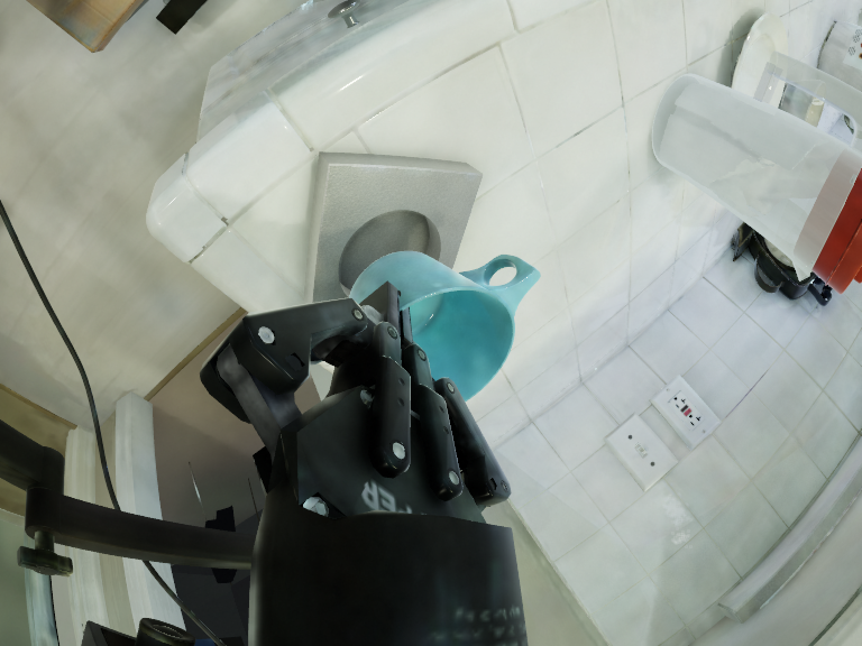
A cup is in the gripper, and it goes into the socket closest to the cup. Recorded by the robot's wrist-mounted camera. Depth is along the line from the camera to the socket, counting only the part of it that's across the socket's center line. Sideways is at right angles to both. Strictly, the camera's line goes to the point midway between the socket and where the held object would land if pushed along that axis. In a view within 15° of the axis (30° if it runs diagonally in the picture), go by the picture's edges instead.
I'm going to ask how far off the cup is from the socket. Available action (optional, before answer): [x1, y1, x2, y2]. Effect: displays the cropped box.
[260, 160, 500, 400]
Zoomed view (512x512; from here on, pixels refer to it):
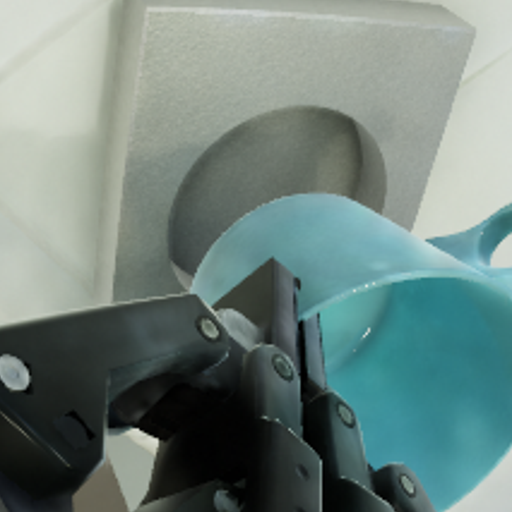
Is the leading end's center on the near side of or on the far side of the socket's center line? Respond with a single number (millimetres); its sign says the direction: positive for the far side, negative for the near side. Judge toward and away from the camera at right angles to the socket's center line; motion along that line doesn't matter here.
5.5
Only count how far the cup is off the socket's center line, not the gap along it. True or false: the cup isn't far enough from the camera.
False
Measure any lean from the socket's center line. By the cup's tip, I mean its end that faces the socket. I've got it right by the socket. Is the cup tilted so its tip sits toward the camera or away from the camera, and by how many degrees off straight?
Tip away from the camera, 5°
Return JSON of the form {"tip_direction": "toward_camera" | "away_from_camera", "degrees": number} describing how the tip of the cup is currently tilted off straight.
{"tip_direction": "away_from_camera", "degrees": 5}
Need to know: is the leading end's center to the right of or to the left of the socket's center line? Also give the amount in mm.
Left, 10.6 mm
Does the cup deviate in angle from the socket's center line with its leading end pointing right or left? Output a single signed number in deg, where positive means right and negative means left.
0
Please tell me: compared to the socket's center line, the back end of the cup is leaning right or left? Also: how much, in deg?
0°
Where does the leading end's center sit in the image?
[292, 290]
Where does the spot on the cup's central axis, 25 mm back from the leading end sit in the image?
[325, 338]
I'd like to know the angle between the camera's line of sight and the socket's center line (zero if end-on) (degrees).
41°
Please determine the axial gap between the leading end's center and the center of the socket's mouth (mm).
24.1 mm
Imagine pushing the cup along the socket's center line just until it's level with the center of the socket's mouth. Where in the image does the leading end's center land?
[263, 246]
